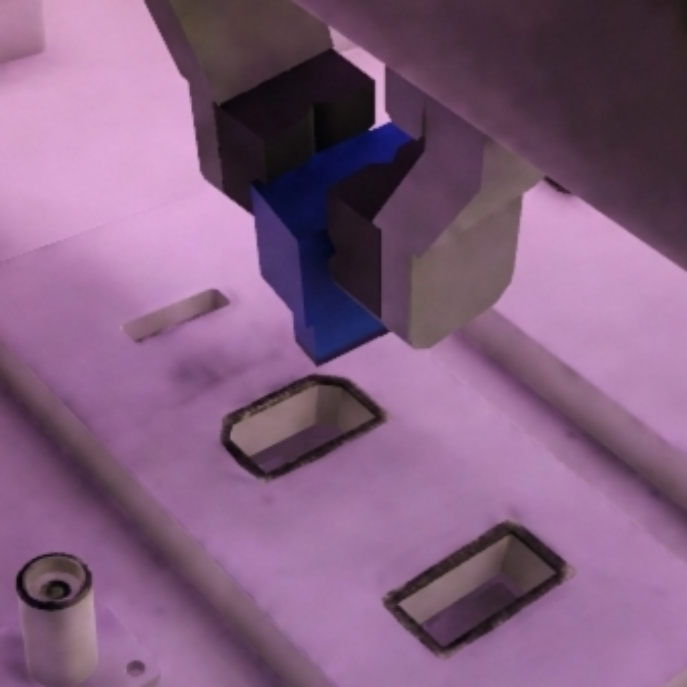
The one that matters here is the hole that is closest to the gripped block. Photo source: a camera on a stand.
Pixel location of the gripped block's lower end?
(353, 325)
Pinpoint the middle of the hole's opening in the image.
(300, 421)
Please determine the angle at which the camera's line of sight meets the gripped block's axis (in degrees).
43
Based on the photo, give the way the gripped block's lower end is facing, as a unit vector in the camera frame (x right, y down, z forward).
[-0.02, 0.61, 0.79]
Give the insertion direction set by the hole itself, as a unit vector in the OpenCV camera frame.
[-0.13, 0.71, 0.69]
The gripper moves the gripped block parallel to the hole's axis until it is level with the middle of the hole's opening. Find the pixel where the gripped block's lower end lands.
(346, 396)
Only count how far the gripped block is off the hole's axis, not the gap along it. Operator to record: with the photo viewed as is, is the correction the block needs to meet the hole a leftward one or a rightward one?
Leftward
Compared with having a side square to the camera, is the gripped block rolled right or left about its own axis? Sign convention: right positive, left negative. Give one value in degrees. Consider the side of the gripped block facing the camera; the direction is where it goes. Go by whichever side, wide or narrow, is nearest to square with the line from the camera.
30
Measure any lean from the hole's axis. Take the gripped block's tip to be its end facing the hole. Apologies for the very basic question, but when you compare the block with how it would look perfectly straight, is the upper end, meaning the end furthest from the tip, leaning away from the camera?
No
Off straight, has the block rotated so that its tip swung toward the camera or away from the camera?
Away from the camera
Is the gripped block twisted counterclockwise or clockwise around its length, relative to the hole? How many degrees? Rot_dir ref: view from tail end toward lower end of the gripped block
7° clockwise
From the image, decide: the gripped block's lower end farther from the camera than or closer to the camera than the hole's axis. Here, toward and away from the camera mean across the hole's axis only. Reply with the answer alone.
farther
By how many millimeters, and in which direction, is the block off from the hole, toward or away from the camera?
6 mm away from the camera
